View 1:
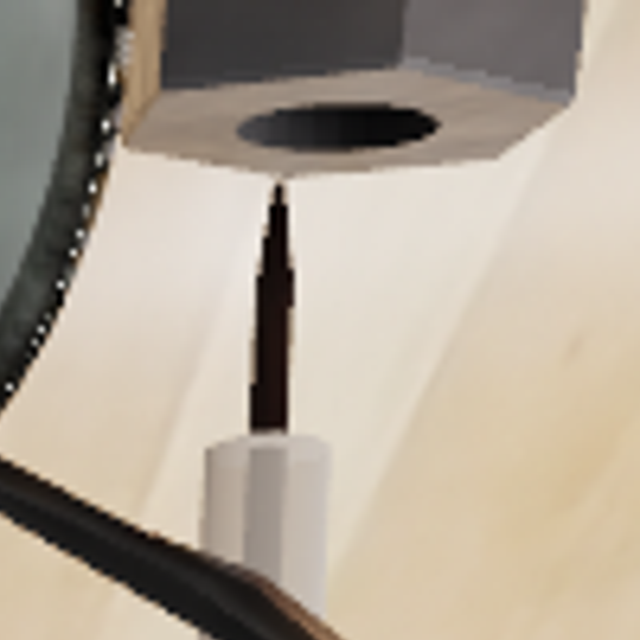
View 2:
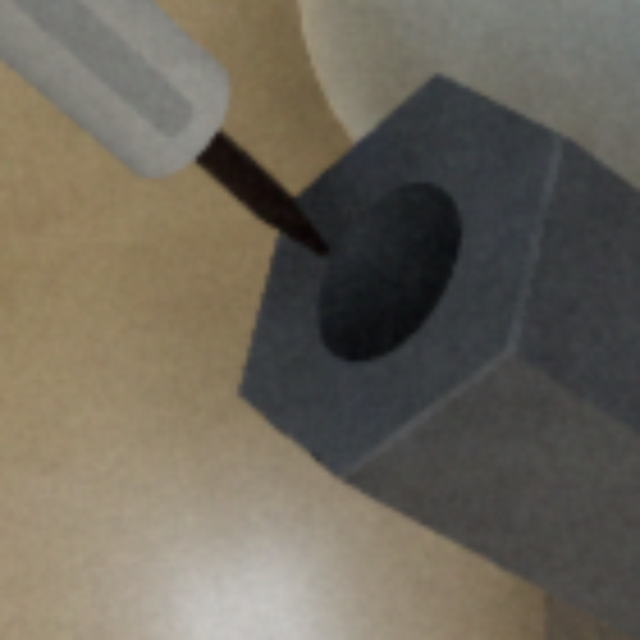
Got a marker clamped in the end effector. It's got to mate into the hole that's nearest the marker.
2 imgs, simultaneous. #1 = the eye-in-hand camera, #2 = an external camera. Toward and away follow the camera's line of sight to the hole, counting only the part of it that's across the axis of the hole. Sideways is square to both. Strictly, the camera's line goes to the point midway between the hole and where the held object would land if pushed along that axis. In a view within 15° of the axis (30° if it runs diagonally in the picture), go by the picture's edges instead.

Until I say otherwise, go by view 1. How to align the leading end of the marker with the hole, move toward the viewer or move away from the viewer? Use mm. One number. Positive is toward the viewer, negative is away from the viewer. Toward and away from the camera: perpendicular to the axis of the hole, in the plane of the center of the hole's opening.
2.1

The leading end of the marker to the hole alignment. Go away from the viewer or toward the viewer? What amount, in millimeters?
toward, 2.1 mm

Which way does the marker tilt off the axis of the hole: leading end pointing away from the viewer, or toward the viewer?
away

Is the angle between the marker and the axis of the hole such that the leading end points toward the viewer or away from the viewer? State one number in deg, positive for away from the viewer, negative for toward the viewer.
8.5

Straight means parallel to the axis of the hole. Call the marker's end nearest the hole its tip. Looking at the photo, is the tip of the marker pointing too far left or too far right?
It's pointing too far left.
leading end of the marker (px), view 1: x=279, y=182
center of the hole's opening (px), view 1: x=336, y=128
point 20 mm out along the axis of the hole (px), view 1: x=304, y=479
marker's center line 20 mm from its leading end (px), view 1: x=264, y=515
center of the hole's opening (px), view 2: x=386, y=272
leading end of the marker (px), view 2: x=324, y=251
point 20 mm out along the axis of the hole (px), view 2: x=164, y=132
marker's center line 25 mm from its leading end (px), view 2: x=82, y=34
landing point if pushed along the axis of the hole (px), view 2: x=350, y=267
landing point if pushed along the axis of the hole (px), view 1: x=282, y=137

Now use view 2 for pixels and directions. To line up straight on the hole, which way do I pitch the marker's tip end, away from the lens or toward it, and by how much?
Toward the lens, 5.1°

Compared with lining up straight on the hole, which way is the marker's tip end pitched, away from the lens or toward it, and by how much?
Away from the lens, 5.1°
